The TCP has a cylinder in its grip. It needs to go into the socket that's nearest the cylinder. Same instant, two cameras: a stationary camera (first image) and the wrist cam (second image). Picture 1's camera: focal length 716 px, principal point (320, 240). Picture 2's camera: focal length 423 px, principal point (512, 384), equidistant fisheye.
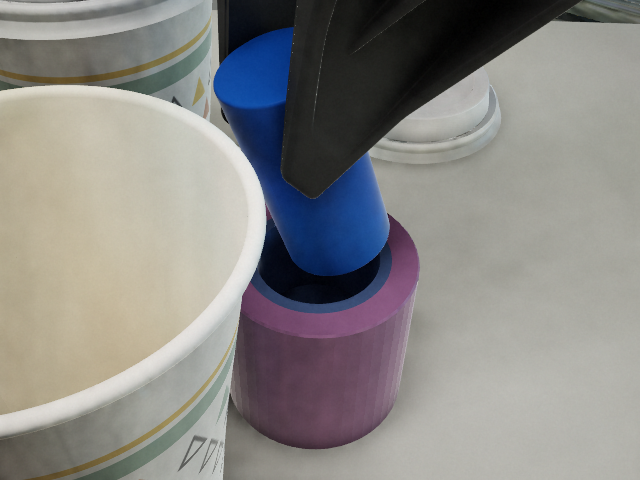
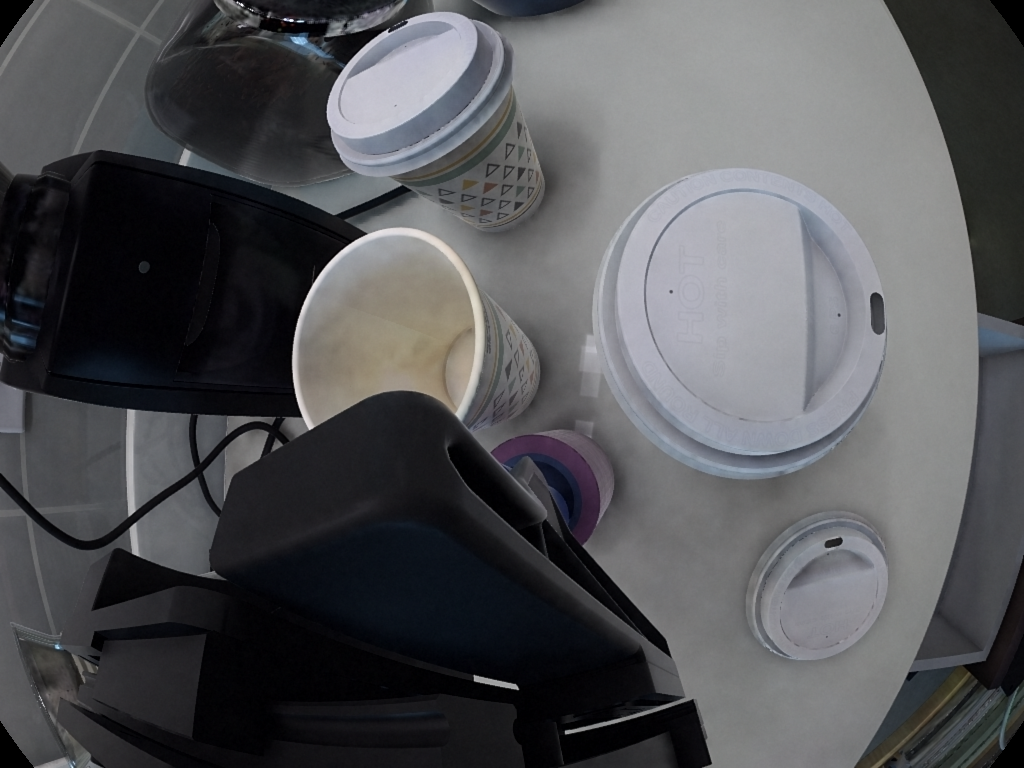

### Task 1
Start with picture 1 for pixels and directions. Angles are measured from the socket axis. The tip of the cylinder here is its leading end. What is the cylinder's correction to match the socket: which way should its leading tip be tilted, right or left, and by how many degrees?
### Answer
Left, 16 degrees
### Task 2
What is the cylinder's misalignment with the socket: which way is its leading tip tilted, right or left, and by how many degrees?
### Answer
Right, 16 degrees
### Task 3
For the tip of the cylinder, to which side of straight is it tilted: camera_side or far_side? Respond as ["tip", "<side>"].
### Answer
["tip", "far_side"]
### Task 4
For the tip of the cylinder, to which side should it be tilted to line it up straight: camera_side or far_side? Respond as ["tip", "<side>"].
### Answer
["tip", "camera_side"]
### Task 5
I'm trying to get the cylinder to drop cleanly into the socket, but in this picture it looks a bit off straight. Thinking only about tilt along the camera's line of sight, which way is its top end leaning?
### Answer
Toward the camera
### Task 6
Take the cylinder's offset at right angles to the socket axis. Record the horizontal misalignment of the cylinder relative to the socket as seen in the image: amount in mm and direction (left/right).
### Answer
6 mm right
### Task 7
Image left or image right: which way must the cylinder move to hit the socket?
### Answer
Image left
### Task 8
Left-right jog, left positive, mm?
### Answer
6 mm
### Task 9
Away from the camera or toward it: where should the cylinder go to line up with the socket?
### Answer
Toward it
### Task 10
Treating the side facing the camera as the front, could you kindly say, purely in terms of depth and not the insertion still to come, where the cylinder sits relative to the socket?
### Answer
Behind it
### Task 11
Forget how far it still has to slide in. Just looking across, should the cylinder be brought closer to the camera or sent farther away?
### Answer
closer
